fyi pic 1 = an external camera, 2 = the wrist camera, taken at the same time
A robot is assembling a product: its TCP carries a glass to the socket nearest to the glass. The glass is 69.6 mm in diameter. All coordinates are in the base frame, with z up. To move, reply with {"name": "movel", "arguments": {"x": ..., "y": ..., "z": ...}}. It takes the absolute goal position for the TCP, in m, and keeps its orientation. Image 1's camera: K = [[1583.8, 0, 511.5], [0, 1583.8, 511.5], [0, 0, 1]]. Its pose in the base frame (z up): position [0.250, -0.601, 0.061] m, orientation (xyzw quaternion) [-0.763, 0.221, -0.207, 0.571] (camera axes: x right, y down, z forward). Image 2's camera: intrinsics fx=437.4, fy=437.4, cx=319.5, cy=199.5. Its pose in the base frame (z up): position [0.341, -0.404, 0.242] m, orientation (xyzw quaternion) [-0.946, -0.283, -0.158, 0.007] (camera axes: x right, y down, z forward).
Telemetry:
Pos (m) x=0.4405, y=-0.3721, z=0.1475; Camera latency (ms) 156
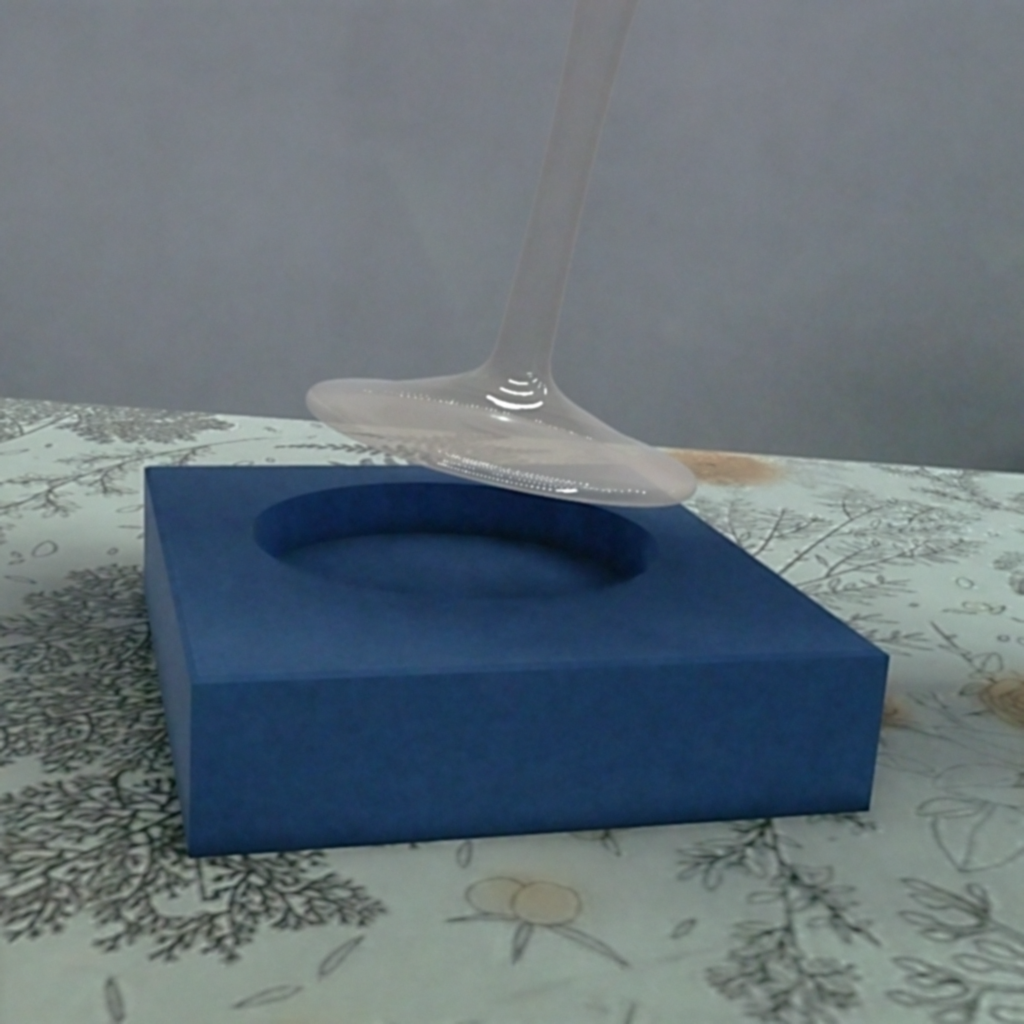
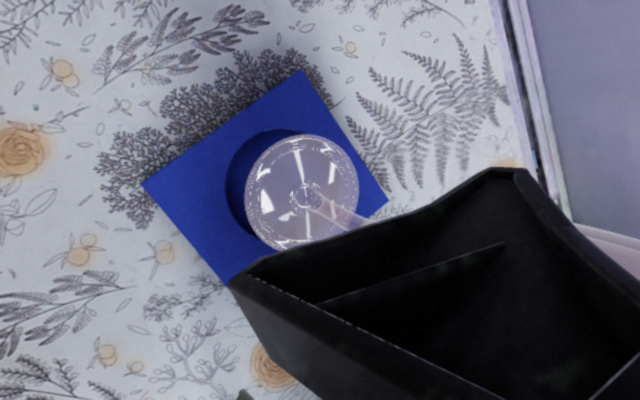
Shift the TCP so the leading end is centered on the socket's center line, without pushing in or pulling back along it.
{"name": "movel", "arguments": {"x": 0.4318, "y": -0.3728, "z": 0.1475}}
